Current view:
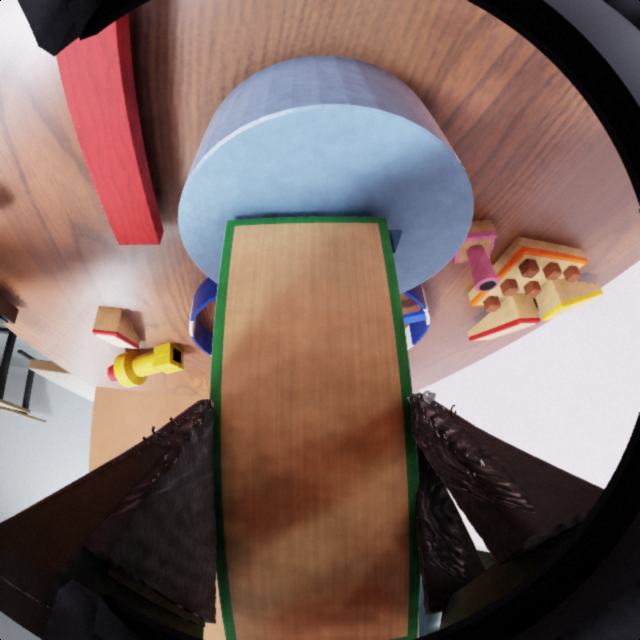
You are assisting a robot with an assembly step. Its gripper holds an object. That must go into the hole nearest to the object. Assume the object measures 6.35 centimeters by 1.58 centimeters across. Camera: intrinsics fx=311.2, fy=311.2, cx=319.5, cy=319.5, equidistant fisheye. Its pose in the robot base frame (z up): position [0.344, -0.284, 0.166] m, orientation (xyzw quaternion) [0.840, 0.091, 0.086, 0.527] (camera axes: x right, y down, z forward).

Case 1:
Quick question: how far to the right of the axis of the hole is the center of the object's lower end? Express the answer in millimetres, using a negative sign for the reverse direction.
-9.1

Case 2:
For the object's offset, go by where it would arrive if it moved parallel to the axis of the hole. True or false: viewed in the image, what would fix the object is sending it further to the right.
True

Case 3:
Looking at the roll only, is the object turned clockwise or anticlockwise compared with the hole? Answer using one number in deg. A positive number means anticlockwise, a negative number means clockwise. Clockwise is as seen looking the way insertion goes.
-1

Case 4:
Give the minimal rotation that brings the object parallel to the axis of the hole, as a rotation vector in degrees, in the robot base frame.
[-4, -1, 0]

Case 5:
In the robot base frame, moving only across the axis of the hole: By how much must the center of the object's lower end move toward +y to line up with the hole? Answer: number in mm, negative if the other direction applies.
-11.0

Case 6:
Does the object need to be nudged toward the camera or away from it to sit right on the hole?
Away from it

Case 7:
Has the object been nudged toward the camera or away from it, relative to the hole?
Toward it

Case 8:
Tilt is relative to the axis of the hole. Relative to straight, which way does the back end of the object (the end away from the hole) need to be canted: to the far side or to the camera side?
Camera side

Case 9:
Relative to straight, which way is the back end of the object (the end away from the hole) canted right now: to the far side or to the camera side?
Far side

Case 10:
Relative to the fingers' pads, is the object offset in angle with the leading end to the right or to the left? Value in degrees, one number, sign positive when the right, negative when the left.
0

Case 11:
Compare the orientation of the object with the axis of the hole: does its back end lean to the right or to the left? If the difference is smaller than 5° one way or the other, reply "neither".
neither

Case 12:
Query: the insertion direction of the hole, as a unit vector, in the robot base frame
[0.00, 0.00, -1.00]
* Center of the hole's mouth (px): [328, 242]
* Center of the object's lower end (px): [306, 227]
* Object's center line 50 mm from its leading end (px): [309, 346]
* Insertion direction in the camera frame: [-0.05, -0.90, 0.43]
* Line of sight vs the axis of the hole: 51°
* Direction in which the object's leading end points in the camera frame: [-0.04, -0.93, 0.36]
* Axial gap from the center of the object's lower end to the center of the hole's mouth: 2.6 mm
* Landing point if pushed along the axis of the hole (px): [306, 222]
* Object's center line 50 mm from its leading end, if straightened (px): [310, 342]
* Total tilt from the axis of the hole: 4°
